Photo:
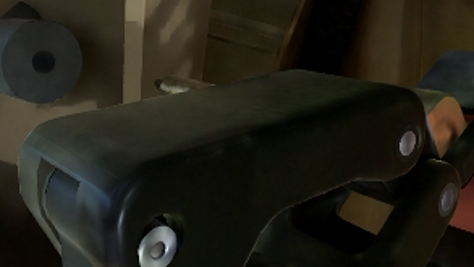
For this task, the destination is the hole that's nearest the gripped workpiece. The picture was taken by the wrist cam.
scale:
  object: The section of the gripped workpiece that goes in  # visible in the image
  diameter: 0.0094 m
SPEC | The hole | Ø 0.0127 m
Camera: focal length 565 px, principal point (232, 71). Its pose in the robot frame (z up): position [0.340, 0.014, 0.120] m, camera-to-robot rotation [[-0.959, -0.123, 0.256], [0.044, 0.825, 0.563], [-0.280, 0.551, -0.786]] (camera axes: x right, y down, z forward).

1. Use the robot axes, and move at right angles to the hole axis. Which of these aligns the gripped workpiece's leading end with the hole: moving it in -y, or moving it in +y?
-y
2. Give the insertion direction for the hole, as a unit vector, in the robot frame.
[0.84, 0.32, -0.44]
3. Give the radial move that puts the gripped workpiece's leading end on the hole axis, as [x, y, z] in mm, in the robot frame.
[3.0, -3.6, 3.2]
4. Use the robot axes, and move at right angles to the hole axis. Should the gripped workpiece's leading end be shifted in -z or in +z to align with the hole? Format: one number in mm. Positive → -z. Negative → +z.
-3.2
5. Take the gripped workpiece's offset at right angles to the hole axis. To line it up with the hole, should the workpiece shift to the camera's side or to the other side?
the camera's side
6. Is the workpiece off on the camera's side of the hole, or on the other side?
the other side
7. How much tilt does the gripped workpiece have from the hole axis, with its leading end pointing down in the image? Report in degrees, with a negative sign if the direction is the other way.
-2.8
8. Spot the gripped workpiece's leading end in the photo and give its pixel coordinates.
(155, 82)
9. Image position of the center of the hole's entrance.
(43, 61)
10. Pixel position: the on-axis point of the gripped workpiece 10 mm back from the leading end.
(168, 85)
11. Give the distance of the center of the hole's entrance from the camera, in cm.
31.7 cm
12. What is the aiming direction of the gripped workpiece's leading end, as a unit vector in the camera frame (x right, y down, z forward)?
[-0.66, -0.13, 0.74]
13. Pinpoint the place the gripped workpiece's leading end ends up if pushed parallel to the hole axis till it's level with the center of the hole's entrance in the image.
(53, 65)
